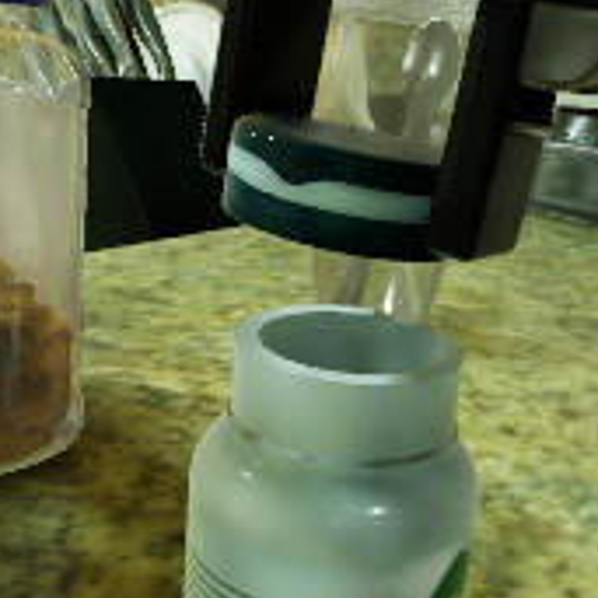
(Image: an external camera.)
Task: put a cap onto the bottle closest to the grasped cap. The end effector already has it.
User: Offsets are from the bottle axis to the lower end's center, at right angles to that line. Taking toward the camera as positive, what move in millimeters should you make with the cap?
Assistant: 4.8 mm
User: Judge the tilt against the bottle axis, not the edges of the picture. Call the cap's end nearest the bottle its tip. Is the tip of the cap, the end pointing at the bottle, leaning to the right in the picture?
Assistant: No
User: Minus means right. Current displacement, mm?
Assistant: 3.4 mm
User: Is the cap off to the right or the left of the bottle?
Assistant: It's off to the left.
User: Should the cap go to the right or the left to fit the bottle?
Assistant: It should go to the right.
